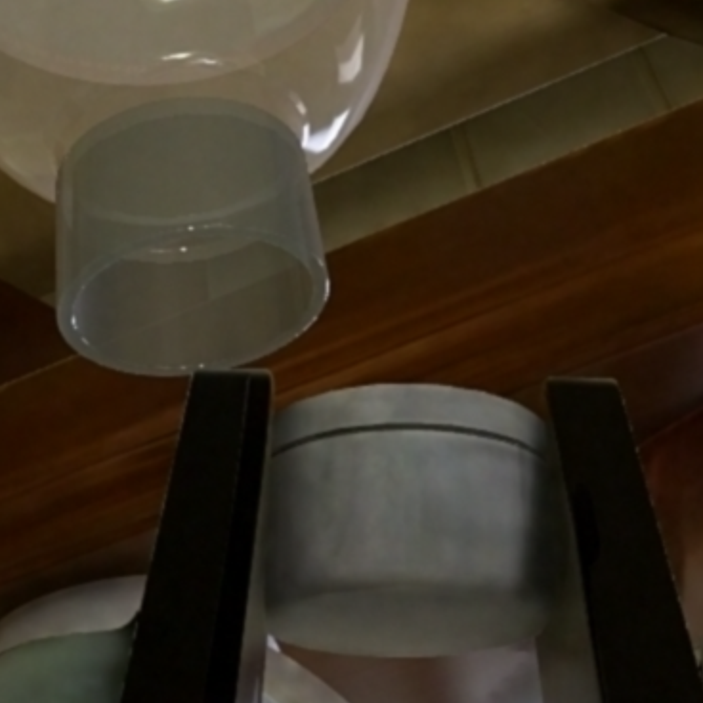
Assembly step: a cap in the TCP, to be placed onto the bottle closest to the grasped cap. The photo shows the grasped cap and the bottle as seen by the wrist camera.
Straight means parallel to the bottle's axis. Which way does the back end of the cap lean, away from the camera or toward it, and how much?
Away from the camera, 4 degrees.

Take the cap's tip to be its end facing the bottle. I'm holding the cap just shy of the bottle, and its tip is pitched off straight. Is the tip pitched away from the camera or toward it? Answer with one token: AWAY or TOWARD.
TOWARD

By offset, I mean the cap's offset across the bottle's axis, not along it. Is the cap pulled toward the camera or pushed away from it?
pushed

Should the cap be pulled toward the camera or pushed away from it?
pulled

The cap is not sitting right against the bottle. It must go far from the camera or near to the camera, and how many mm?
Near to the camera, by 3 mm.

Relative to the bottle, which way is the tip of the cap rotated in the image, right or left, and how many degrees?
Right, 11 degrees

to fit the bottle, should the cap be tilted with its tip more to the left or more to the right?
left

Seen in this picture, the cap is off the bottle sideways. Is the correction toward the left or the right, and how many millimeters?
Toward the left, 17 mm

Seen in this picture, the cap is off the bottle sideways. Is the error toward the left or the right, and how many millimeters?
Toward the right, 17 mm

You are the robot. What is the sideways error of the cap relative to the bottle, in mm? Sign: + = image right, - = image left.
+17 mm
